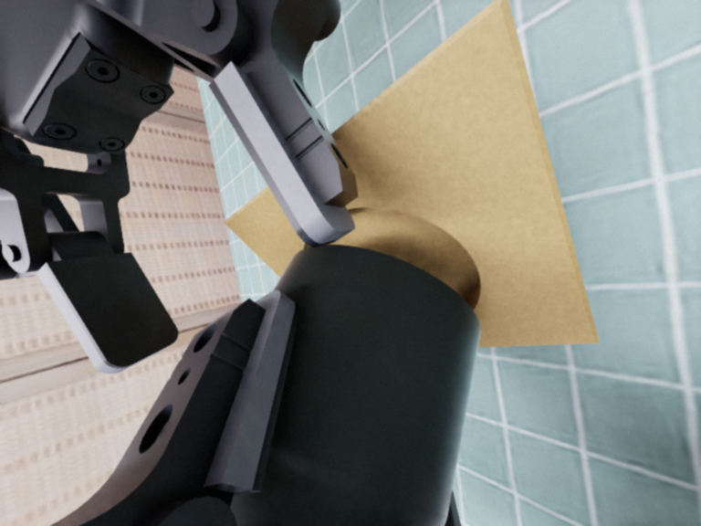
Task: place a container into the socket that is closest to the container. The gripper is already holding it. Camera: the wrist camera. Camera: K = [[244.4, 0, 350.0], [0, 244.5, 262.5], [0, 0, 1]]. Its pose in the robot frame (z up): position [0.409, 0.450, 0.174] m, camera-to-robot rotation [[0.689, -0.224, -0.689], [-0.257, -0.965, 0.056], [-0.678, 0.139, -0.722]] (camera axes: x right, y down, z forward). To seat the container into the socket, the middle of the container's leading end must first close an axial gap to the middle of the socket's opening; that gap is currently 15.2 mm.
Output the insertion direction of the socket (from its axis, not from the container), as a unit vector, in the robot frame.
[-0.09, 0.60, -0.80]
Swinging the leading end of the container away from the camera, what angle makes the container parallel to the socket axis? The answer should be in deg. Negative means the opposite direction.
10
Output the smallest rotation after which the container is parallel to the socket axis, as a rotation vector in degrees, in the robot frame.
[-5, 7, 6]
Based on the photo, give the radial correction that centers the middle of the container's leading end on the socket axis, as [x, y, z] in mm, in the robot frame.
[-0.6, -0.4, -0.2]
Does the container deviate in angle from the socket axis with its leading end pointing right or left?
right
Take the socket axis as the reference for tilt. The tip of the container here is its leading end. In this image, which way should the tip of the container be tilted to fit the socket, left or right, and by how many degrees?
Left, 3 degrees
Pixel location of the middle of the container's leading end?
(373, 310)
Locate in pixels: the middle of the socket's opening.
(382, 284)
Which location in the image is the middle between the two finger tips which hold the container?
(351, 366)
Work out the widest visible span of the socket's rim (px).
183
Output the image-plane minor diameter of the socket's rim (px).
120
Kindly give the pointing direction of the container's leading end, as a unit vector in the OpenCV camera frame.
[0.38, -0.76, 0.53]
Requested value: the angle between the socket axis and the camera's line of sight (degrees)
50
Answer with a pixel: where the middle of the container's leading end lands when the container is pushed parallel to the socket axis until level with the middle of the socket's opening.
(382, 283)
